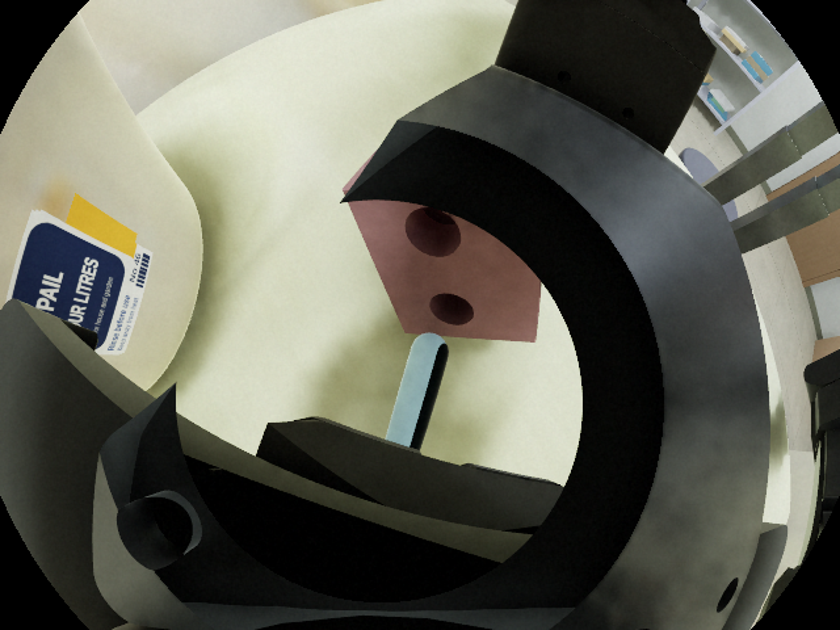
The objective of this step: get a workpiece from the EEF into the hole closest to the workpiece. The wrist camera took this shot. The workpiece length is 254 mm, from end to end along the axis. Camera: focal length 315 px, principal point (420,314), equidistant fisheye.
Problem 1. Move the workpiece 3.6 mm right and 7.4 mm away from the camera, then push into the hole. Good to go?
No. That move goes the wrong way. Tilt the workpiece's back end 8 deg toward the camera, pivoting on its leading end. Move the workpiece 3.6 mm right and 7.4 mm toward the camera. Then guide it straight in.

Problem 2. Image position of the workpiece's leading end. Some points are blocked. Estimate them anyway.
(434,335)

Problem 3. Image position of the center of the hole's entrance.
(451,310)

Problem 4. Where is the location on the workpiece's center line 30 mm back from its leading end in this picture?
(410,413)

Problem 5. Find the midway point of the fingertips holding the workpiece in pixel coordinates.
(377,507)

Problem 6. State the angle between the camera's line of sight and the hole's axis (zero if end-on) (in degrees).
52 deg

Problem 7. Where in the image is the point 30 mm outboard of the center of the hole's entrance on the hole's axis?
(432,385)

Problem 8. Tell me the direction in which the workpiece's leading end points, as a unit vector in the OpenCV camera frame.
[0.28, -0.84, 0.46]

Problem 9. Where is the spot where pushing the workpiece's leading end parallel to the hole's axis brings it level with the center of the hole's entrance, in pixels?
(438,319)

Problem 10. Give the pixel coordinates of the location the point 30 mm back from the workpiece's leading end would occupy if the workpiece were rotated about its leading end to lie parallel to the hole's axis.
(413,411)
